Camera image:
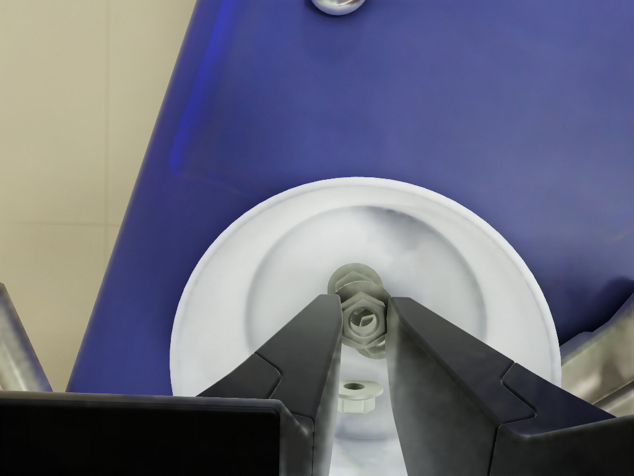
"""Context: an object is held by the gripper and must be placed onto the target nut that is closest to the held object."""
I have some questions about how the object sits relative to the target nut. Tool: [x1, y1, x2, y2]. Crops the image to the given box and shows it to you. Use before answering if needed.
[300, 260, 430, 390]
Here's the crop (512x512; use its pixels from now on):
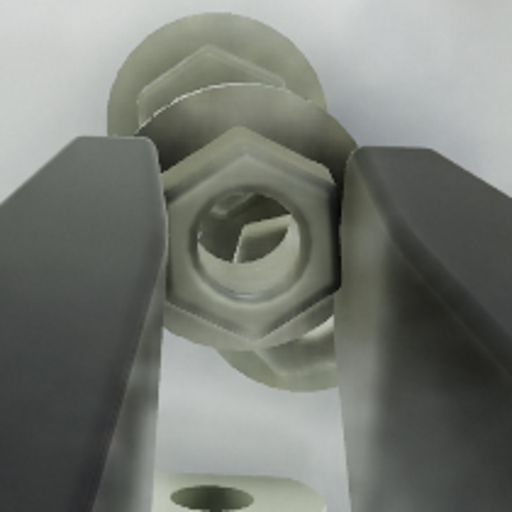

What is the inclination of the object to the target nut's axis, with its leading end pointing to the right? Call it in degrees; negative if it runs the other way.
-5.9

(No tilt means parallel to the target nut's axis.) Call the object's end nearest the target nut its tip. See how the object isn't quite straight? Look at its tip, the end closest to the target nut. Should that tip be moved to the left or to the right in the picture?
Right

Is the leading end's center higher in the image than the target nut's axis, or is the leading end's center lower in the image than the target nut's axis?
lower

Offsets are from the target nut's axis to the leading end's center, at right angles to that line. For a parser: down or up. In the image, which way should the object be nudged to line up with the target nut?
up

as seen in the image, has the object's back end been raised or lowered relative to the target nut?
it's been lowered.

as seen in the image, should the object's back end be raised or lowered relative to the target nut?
it should be raised.

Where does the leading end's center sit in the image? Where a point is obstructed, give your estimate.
(240, 214)

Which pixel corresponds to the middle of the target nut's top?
(215, 133)

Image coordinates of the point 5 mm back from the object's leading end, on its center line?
(248, 243)

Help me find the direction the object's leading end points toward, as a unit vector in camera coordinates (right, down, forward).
[0.00, -0.15, 0.99]

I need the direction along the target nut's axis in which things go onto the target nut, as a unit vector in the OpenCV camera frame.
[0.10, -0.04, 0.99]

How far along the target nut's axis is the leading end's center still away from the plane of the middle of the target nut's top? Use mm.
Unclear when looking along the axis: probably 13 to 27 mm. A look from the side would settle it.

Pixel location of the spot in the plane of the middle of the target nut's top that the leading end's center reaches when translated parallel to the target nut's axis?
(247, 152)
